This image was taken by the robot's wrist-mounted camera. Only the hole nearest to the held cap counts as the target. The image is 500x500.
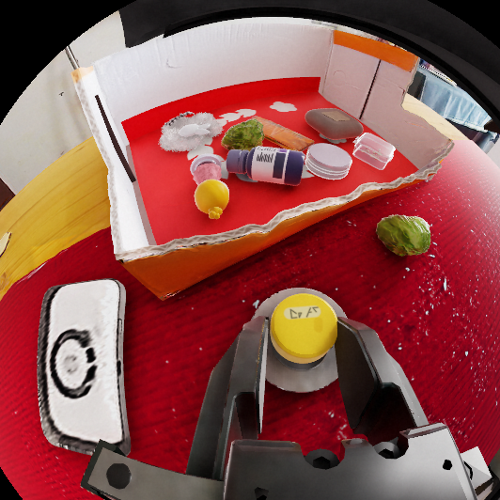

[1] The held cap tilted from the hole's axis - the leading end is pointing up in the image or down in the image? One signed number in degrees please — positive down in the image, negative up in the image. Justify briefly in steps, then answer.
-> Leading end at (302, 331)
10 mm back along its center line: (305, 325)
If it were straight, that would be at (306, 327)
The difference has a component of 2.5 px up in the image
At about 2.2 px/mm, that's 2.5 / 2.2 = 1.1 mm
Its tail end leans asin(1.1 / 10) = 6° that way, so its leading end points down in the image
Answer: 6
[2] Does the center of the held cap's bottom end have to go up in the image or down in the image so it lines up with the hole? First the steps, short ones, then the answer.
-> Leading end at (302, 331), hole at (302, 338)
Gap along the axis ≈ 3.1 mm
Pushed straight in, it lands at (301, 332)
Its miss has a component of 5.2 px up in the image
Scale that way ≈ 1.97 px/mm
Offset = 5.2 / 1.97 = 2.6 mm
Answer: Down
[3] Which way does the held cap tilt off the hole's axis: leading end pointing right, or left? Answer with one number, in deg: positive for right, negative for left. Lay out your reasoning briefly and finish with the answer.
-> Leading end at (302, 331)
10 mm back along its center line: (305, 325)
If it were straight, that would be at (306, 327)
The difference has a component of 1.1 px left
At about 2.21 px/mm, that's 1.1 / 2.21 = 0.5 mm
Its tail end leans asin(0.5 / 10) = 3° that way, so its leading end points right
Answer: 3
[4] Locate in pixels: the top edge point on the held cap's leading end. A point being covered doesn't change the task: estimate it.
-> (301, 302)
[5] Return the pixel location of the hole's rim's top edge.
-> (301, 307)
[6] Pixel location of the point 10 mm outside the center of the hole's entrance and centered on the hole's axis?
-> (306, 334)
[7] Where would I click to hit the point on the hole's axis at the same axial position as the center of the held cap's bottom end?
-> (303, 337)
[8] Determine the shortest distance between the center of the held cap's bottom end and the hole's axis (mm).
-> 2.7 mm
